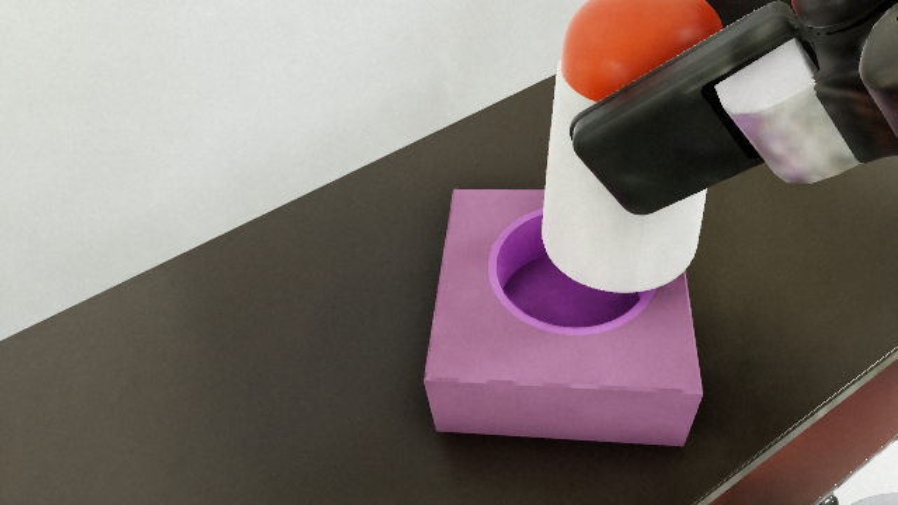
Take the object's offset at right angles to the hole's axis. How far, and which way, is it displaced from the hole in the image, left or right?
9.7 mm right
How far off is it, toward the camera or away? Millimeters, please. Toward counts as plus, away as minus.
-5.7 mm
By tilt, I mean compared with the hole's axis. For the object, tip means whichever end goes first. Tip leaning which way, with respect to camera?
Toward the camera.
